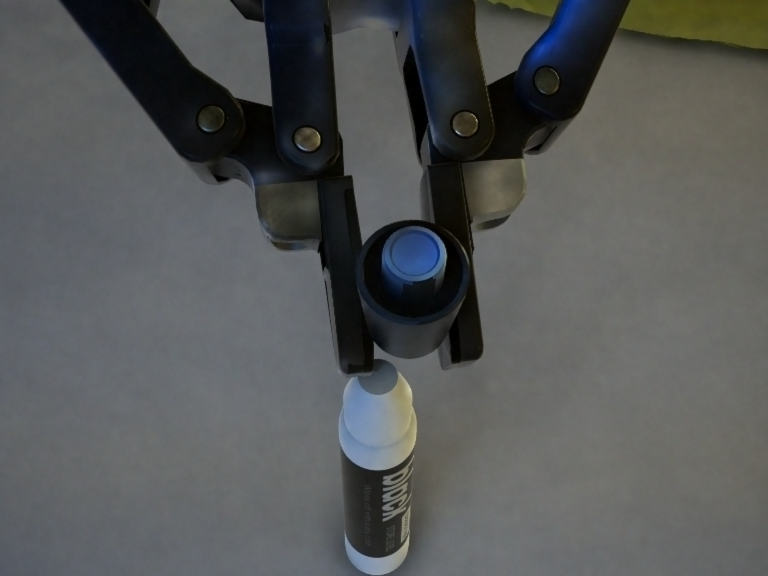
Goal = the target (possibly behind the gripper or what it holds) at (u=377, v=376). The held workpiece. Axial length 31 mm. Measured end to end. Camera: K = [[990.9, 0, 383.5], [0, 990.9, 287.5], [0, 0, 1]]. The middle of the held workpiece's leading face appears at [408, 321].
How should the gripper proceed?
Swing the held workpiece's upper end 9° farther from the camera, pivoting on its bottom. Move the held workpiece 5.5 mm left and 3.5 mm closer to the camera. Then guide it straight on.

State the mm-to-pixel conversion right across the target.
5.0

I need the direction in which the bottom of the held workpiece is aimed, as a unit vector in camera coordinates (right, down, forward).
[-0.01, 0.38, 0.92]

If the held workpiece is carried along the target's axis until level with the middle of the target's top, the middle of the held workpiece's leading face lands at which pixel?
[405, 361]

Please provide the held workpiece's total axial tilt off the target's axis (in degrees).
9
